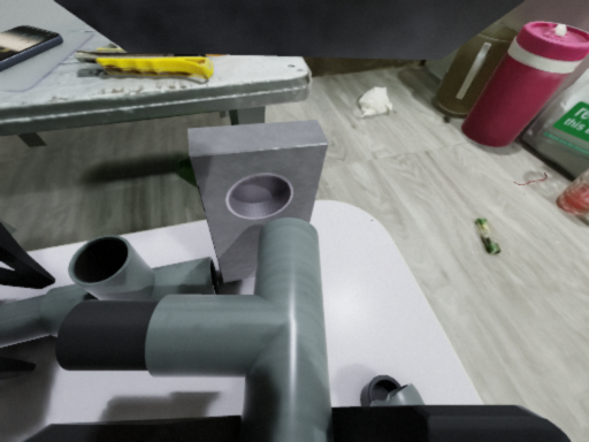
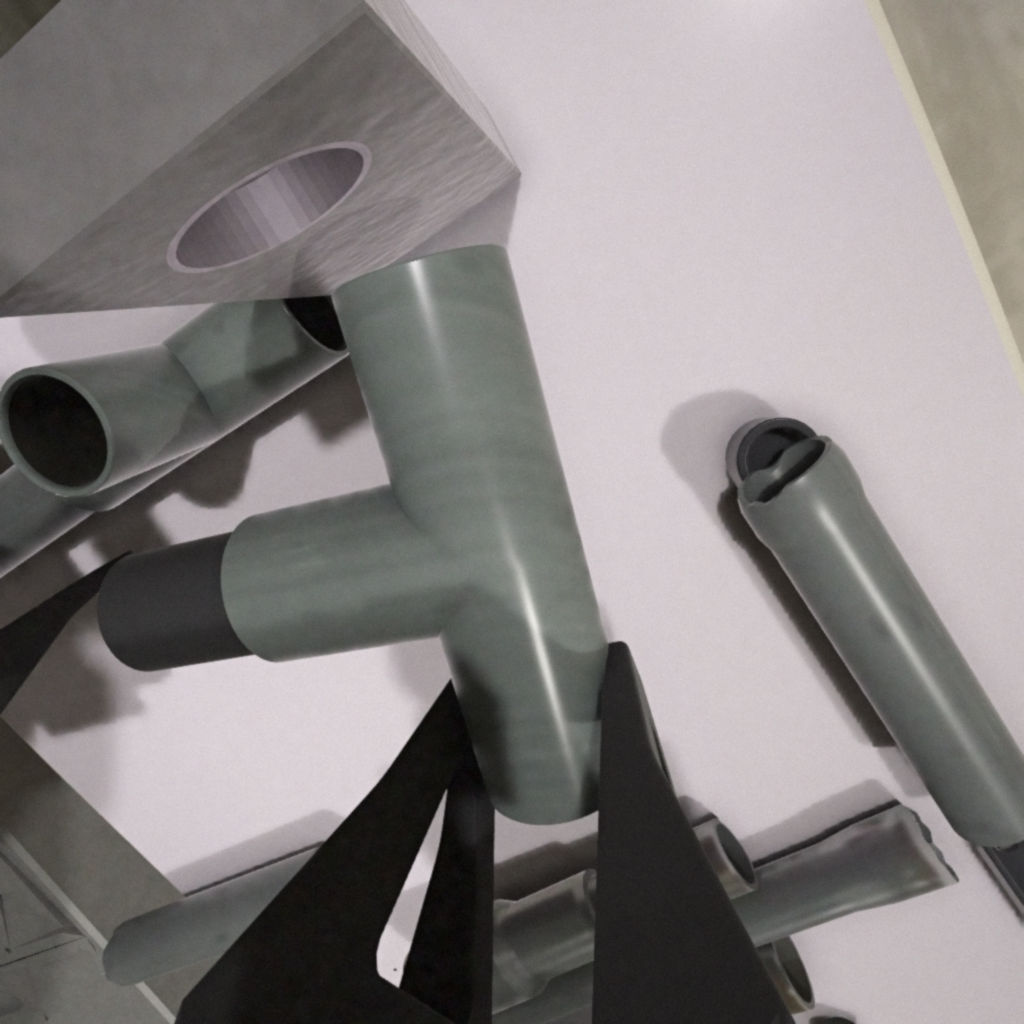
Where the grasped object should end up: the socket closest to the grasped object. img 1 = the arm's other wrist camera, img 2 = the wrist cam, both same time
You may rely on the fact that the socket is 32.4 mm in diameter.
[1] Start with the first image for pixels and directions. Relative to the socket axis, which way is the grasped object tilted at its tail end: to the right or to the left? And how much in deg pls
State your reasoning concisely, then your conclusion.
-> Leading end at (288, 236)
50 mm back along its center line: (287, 331)
If it were straight, that would be at (316, 330)
The difference has a component of 27.7 px to the left
At about 2.35 px/mm, that's 27.7 / 2.35 = 11.8 mm
Its tail end leans asin(11.8 / 50) = 14° that way, so its leading end points to the right
=> Left, 14 deg
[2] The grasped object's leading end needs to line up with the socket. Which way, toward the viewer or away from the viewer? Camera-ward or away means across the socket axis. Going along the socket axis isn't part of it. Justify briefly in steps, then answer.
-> The first image: leading end at (288, 236), socket at (260, 198)
The second image: leading end at (419, 271), socket at (273, 211)
Let g be the gap along the axis, d the offset away from the first image's camera, and s the offset to the right in the first image
s ≈ 9.2 mm
In the first image it looks 23.2 mm out along the axis: 0.76 g + 0.65 d - 0.03 s = 23.2
In the second image it looks 19.0 mm out along the axis: 0.96 g + 0.24 d - 0.15 s = 19.0
Solving: g = 17.2 mm, d = 16.0 mm
=> Toward
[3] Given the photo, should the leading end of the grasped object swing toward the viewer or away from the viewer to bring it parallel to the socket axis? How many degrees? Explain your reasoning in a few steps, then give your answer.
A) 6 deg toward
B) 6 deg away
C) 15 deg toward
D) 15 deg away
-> If it were straight, the grasped object would be seen about 59° from end-on
It's seen about 53° from end-on
Its tail end leans 59 - 53 = 6° toward the viewer, so its leading end points away from the viewer
=> A
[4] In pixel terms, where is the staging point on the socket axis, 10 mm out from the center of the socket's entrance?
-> (264, 213)
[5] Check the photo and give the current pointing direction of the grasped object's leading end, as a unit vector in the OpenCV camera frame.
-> [0.00, -0.76, 0.65]
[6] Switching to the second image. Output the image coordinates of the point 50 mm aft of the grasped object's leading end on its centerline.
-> (495, 538)
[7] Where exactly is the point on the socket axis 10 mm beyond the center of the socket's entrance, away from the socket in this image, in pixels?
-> (309, 270)
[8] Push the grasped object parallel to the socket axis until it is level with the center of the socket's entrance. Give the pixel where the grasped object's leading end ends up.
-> (365, 179)
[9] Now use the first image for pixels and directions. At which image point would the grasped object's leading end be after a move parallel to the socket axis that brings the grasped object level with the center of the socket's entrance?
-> (281, 211)
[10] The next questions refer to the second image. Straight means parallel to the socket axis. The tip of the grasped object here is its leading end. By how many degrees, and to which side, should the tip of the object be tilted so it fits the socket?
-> 15° to the left
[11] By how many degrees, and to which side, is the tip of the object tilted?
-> 15° to the right
